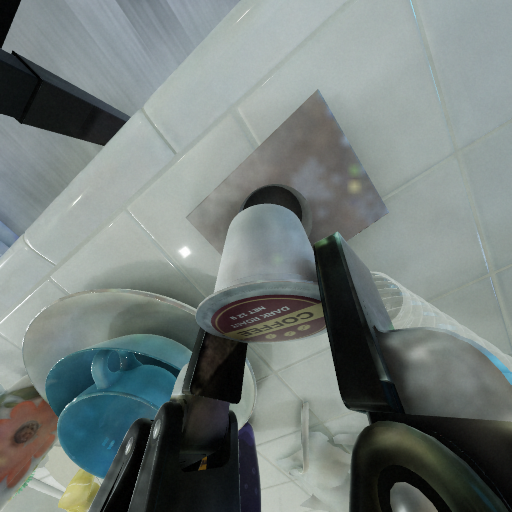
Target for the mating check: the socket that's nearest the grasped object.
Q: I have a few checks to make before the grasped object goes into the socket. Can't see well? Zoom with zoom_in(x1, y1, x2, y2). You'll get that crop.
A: zoom_in(130, 110, 370, 350)
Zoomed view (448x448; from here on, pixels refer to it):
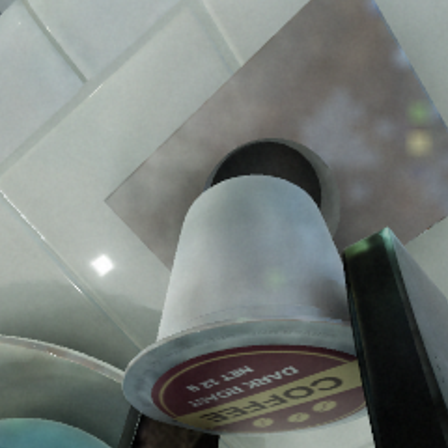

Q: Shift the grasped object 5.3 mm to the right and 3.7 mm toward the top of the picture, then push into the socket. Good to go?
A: No. Swing the grasped object's tail end 3 degrees to the left and 28 degrees toward the top of the picture, pivoting on its leading end. Then make that move, and slide it straight in.

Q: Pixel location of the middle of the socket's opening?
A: (269, 213)

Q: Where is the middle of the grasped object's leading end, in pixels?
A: (251, 232)

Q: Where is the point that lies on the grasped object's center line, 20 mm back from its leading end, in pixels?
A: (256, 289)

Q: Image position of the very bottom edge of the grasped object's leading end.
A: (249, 276)

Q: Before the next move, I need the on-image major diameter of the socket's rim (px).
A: 143

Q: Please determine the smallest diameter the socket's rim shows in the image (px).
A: 138

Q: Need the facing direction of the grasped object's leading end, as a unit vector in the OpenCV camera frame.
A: [-0.02, -0.75, 0.66]

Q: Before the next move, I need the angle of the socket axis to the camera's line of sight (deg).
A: 11

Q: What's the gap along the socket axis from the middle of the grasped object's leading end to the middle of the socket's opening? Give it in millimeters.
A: Hard to tell from nearly end-on: roughly 1 to 12 mm. A side view would settle it.

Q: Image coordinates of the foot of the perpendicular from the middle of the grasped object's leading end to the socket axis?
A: (271, 219)

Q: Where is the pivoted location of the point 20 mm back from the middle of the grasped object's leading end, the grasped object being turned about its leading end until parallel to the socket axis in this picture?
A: (253, 253)

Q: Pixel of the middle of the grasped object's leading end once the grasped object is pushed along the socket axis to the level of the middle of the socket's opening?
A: (251, 225)
